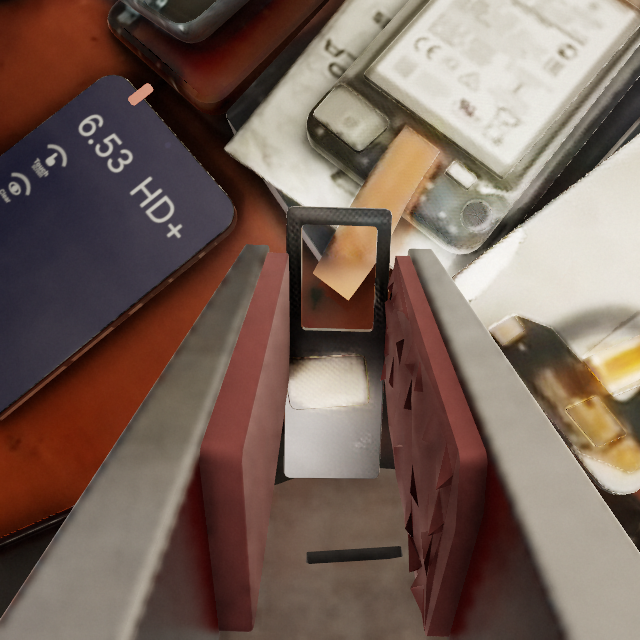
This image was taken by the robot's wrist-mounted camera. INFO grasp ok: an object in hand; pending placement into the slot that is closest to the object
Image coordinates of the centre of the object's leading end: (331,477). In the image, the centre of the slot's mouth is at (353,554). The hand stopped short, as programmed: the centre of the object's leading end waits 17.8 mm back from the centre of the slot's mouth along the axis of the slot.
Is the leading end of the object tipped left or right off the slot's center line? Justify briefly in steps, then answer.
Leading end at (331,477)
30 mm back along its center line: (334,303)
If it were straight, that would be at (314,304)
The difference has a component of 20.7 px right
At about 6.4 px/mm, that's 20.7 / 6.4 = 3.2 mm
Its back end leans asin(3.2 / 30) = 6° that way, so its leading end points left
So: left

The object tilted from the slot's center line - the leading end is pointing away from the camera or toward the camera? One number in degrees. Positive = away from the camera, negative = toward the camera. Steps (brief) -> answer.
Leading end at (331,477)
30 mm back along its center line: (334,303)
If it were straight, that would be at (314,304)
The difference has a component of 0.1 px toward the camera
At about 1.16 px/mm, that's 0.1 / 1.16 = 0.1 mm
Its back end leans asin(0.1 / 30) = 0° that way
So: 0

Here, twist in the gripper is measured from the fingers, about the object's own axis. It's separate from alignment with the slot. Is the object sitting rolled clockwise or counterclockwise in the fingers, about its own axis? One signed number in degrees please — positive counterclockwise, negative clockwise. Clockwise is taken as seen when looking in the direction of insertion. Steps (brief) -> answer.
Across its leading end, its midline runs from (284,475) to (378,479)
Square in the fingers, that would run from (283,476) to (378,479)
So it's rolled about 2° clockwise
So: -2

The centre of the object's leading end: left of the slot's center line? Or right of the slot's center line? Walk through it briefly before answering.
Leading end at (331,477), slot at (353,554)
Gap along the axis ≈ 17.8 mm
Pushed straight in, it lands at (340,569)
Its miss has a component of 14.9 px left
Scale that way ≈ 5.56 px/mm
Offset = 14.9 / 5.56 = 2.7 mm
So: left

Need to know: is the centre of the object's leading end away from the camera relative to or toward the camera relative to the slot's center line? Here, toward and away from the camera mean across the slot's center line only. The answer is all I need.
toward

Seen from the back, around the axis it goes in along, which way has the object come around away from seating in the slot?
Clockwise

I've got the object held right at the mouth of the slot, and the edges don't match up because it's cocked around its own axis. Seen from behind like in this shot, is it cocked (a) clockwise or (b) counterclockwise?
a
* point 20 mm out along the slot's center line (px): (344,454)
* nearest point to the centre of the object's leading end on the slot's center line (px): (345,466)
